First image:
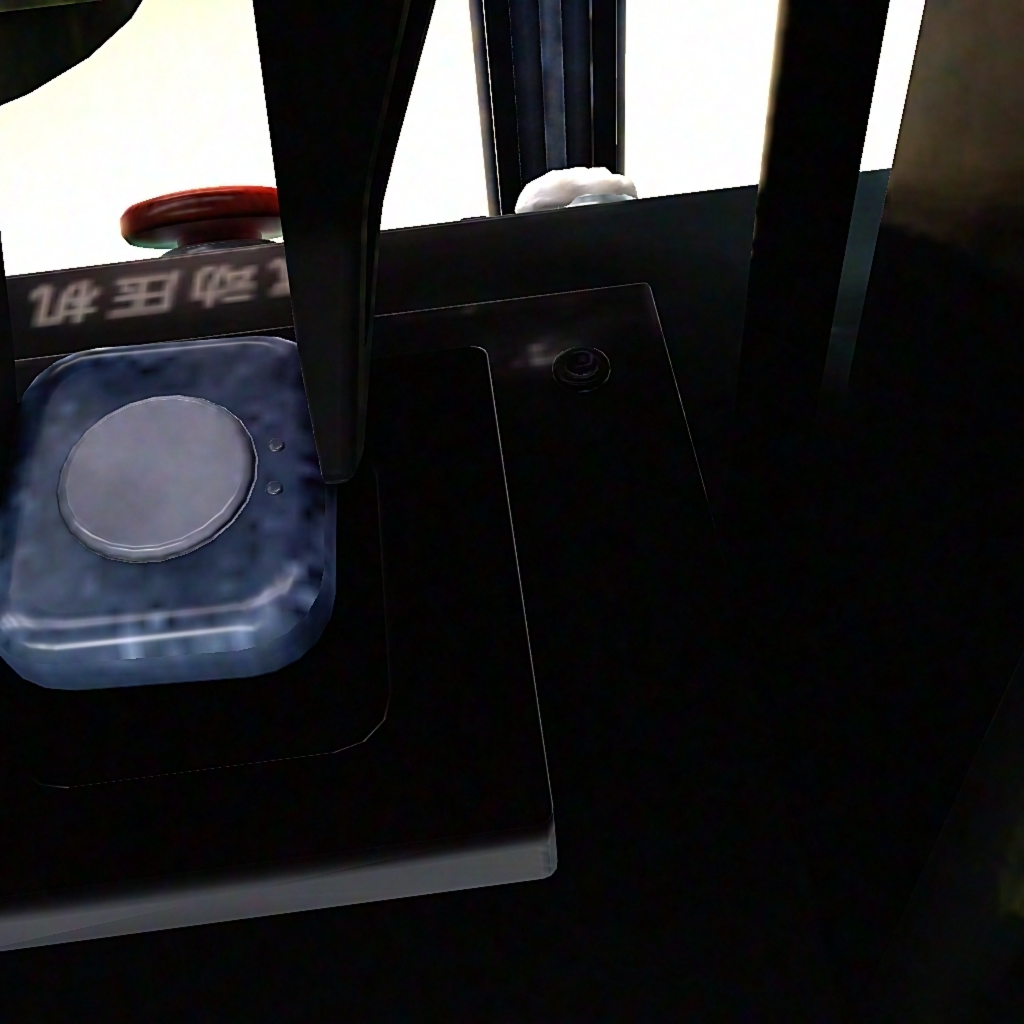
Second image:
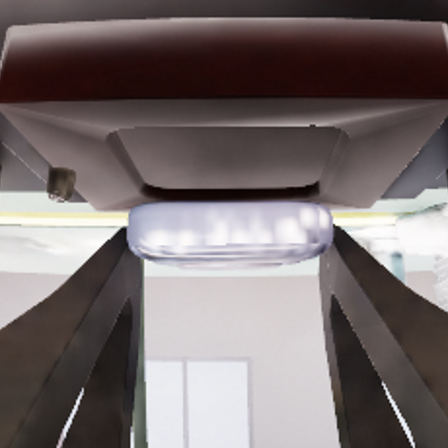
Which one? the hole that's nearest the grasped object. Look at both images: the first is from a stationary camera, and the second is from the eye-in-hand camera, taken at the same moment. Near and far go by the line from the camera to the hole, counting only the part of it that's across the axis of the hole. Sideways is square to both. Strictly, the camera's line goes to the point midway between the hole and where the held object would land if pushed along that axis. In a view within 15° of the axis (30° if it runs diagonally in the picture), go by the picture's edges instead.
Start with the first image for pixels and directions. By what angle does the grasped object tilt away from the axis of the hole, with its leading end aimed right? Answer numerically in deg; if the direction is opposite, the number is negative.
2
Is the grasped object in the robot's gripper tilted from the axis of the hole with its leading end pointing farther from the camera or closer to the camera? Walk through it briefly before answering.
Leading end at (180, 522)
10 mm back along its center line: (158, 477)
If it were straight, that would be at (158, 469)
The difference has a component of 6.7 px closer to the camera
At about 6.27 px/mm, that's 6.7 / 6.27 = 1.1 mm
Its tail end leans asin(1.1 / 10) = 6° that way, so its leading end points farther from the camera
=> farther
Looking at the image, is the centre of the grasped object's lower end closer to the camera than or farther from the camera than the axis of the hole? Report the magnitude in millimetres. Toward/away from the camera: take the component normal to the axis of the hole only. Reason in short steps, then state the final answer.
The first image: leading end at (180, 522), hole at (203, 587)
The second image: leading end at (228, 215), hole at (229, 171)
Let g be the gap along the axis, d the offset away from the first image's camera, and s the offset to the right in the first image
s ≈ 0.5 mm
In the first image it looks 8.4 mm out along the axis: 0.63 g + 0.78 d = 8.4
In the second image it looks 9.3 mm out along the axis: 0.95 g - 0.29 d - 0.11 s = 9.3
Solving: g = 10.5 mm, d = 2.3 mm
=> farther, 2.3 mm
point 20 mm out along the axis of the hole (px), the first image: (160, 487)
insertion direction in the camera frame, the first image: [0.06, 0.62, 0.78]
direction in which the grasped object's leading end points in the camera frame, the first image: [0.05, 0.53, 0.85]
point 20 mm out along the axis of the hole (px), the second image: (230, 261)
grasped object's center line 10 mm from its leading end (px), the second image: (228, 262)
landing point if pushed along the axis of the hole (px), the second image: (228, 167)
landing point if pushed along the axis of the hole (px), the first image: (202, 573)
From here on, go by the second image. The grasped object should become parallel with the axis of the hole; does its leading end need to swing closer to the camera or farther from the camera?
farther
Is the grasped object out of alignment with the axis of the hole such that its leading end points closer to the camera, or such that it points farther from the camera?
closer
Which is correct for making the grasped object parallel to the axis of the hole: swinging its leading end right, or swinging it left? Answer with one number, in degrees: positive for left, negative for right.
0
